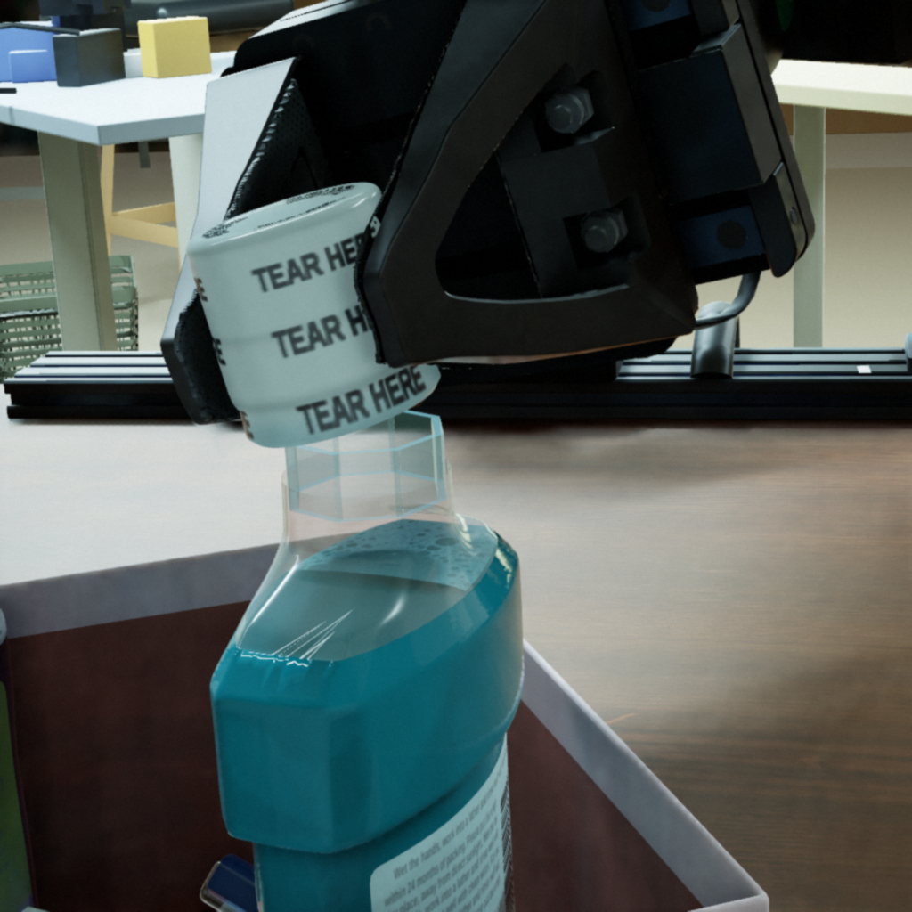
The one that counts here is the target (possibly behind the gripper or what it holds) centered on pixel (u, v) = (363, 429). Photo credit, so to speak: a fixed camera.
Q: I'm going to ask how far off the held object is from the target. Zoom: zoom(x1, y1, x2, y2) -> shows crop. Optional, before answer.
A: zoom(70, 170, 530, 630)
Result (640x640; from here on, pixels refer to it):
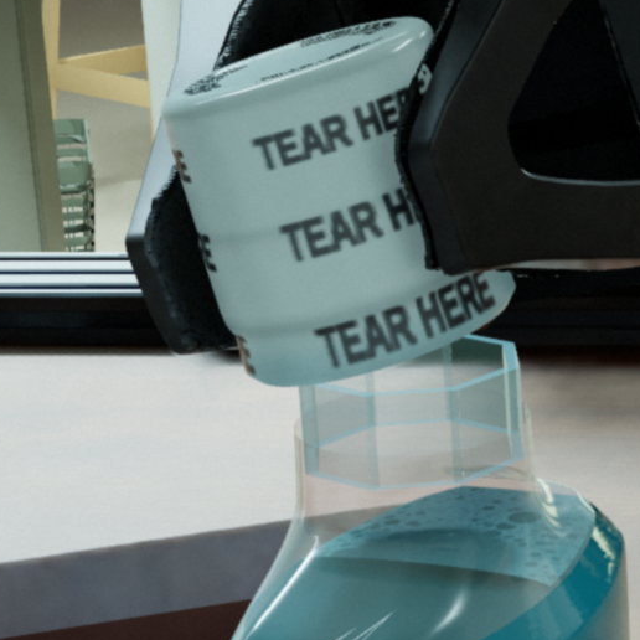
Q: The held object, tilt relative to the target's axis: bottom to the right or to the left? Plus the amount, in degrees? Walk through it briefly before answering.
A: Bottom at x=383, y=335
30 mm back along its center line: x=299, y=80
If it were straight, that would be at x=364, y=70
The difference has a component of 65.4 px to the left
At about 9.22 px/mm, that's 65.4 / 9.22 = 7.1 mm
Its top leans asin(7.1 / 30) = 14° that way, so its bottom points to the right
=> 14° right
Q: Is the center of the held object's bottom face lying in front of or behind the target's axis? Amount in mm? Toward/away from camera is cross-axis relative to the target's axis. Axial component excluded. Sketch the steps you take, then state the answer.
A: Bottom at x=383, y=335, target at x=408, y=361
Gap along the axis ≈ 4.0 mm
Pushed straight on, it lands at x=385, y=369
Its miss has a component of 6.4 px toward the viewer
Scale that way ≈ 2.47 px/mm
Offset = 6.4 / 2.47 = 2.6 mm
=> 2.6 mm in front
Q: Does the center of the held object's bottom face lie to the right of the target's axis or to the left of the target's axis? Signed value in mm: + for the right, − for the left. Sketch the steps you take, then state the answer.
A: Bottom at x=383, y=335, target at x=408, y=361
Gap along the axis ≈ 4.0 mm
Pushed straight on, it lands at x=385, y=369
Its miss has a component of 23.2 px to the left
Scale that way ≈ 8.87 px/mm
Offset = 23.2 / 8.87 = 2.6 mm
=> -2.6
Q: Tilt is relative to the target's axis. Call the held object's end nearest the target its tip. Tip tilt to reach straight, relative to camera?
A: 2° away from the camera.
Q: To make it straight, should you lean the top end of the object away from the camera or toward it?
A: toward
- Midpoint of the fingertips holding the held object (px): x=284, y=270
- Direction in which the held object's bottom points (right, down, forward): [0.29, 0.92, 0.26]
